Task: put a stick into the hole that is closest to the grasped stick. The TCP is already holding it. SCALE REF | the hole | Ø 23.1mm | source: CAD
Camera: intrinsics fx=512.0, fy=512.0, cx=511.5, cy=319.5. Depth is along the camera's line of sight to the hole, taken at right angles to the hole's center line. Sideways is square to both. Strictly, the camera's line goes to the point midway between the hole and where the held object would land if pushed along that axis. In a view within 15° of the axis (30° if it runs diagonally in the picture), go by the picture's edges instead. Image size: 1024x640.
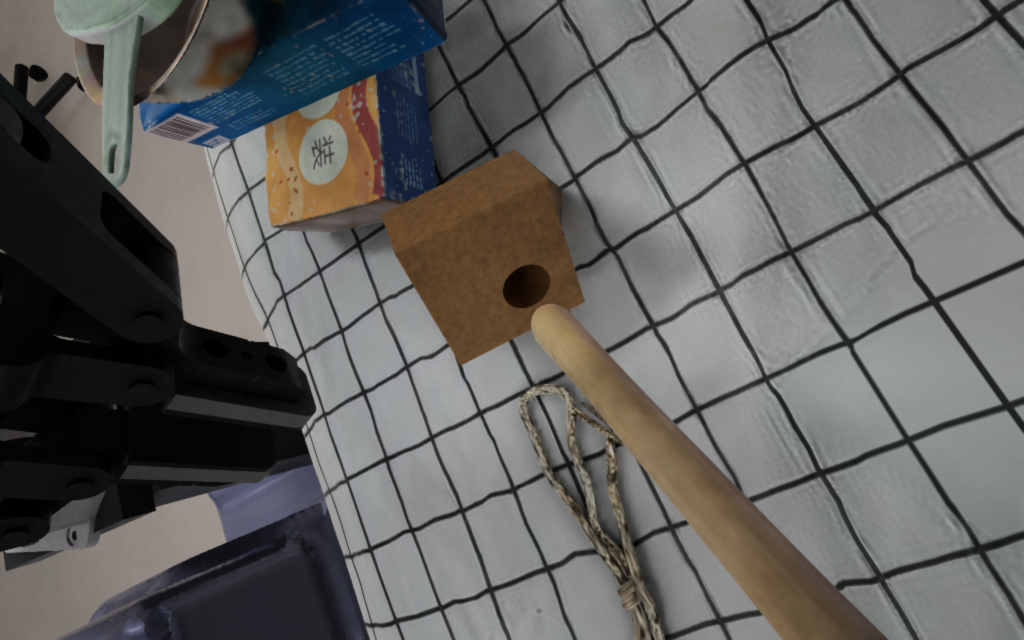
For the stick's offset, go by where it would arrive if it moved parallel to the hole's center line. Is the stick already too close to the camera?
Yes
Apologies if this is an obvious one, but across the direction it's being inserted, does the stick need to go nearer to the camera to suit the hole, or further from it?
further
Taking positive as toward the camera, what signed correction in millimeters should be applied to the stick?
-5.7 mm
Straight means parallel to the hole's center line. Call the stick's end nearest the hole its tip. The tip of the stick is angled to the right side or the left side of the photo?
It is angled to the left side.
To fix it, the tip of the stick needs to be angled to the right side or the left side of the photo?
It needs to be angled to the right side.
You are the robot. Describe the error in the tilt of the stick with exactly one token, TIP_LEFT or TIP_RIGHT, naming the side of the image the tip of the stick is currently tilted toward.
TIP_LEFT
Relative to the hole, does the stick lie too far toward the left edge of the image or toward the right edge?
It lies too far toward the left edge.
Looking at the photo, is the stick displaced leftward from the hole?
Yes
